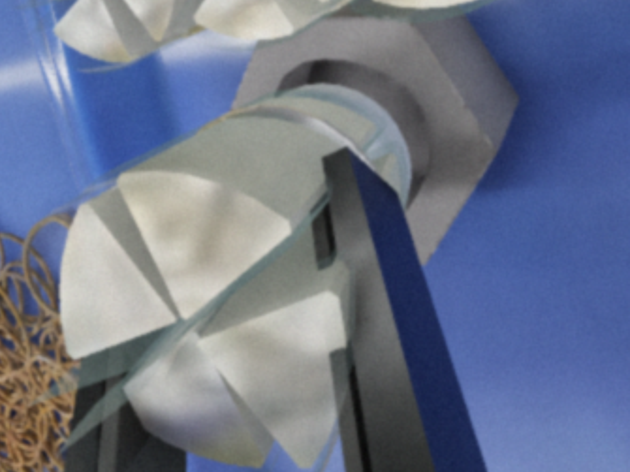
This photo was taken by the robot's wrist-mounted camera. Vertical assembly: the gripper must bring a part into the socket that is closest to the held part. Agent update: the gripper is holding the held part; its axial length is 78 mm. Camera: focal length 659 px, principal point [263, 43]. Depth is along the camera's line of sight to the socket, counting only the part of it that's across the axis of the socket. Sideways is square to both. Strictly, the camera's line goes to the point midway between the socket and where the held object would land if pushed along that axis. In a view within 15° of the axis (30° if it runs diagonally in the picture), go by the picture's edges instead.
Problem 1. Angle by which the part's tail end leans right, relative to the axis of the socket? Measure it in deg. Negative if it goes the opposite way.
1
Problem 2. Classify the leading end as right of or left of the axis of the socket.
right
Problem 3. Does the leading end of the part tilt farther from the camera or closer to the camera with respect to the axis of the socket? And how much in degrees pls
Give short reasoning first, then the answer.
If it were straight, the part would be seen about 33° from end-on
It's seen about 23° from end-on
Its tail end leans 33 - 23 = 10° closer to the camera, so its leading end points farther from the camera
Answer: farther, 10°
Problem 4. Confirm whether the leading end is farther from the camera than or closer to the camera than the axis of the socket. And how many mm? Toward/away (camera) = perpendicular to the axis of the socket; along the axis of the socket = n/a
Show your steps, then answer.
Leading end at [328, 163], socket at [344, 141]
Gap along the axis ≈ 18.2 mm
Pushed straight in, it lands at [356, 134]
Its miss has a component of 13.8 px closer to the camera
Scale that way ≈ 3.51 px/mm
Offset = 13.8 / 3.51 = 3.9 mm
Answer: closer, 3.9 mm
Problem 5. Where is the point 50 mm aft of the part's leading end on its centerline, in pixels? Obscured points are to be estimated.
[244, 262]
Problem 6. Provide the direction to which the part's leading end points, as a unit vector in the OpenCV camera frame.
[0.34, -0.13, 0.93]
